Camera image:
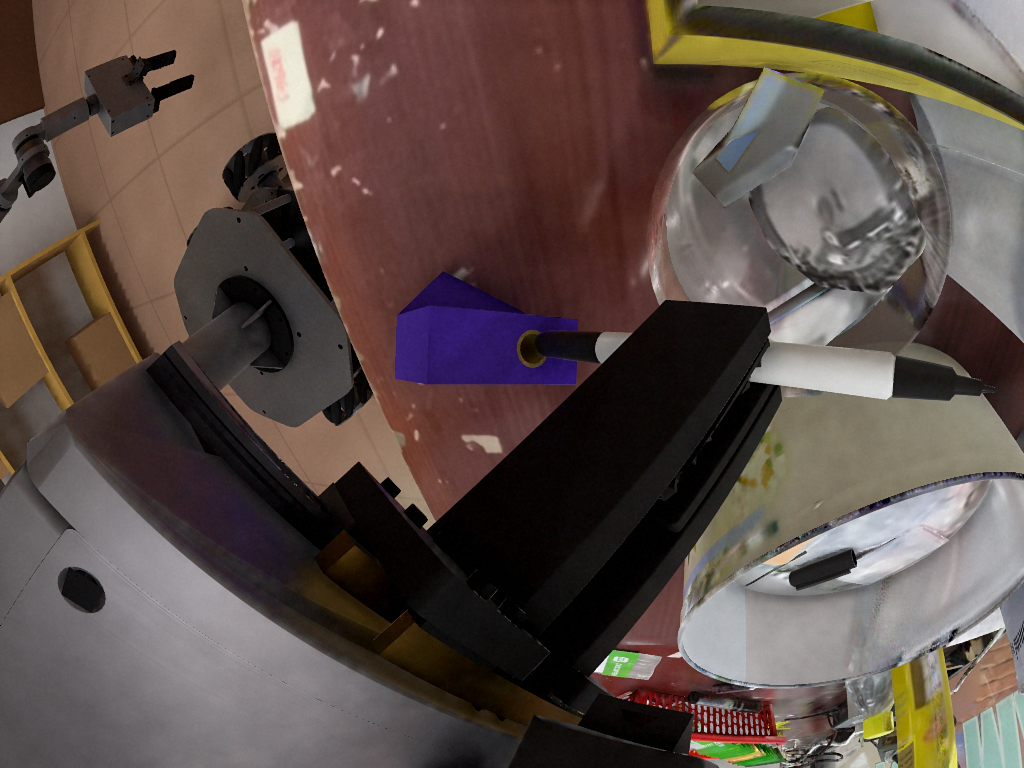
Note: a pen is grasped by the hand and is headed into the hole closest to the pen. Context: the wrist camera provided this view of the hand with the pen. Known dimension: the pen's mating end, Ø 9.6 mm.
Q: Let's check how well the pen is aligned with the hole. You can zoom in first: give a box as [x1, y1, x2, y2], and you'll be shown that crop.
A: [480, 250, 630, 400]
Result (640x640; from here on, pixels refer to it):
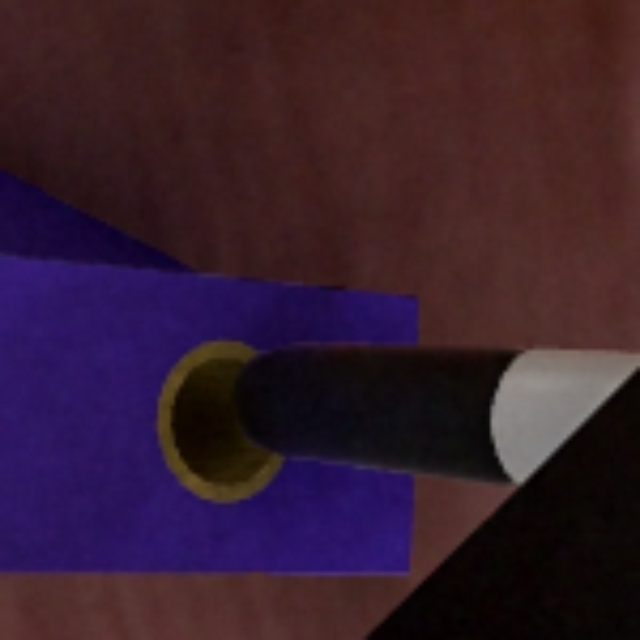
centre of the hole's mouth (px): [226, 421]
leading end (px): [260, 398]
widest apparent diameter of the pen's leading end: 99 px
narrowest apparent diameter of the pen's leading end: 73 px
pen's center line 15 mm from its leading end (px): [393, 407]
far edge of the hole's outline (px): [279, 419]
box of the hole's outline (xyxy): [171, 356, 279, 486]
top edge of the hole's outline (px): [224, 356]

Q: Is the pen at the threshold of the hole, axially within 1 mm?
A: yes
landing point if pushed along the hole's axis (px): [255, 398]

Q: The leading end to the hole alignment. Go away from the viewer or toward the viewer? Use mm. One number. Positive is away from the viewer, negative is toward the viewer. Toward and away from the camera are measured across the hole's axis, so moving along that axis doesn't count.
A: -2.9

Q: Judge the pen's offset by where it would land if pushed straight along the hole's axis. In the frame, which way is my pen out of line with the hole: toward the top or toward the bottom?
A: top

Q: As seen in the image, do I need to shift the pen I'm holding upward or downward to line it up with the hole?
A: downward

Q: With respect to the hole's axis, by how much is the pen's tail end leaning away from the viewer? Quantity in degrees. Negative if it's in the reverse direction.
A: +7

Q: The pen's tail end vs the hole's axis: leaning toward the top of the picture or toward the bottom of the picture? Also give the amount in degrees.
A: 4° down
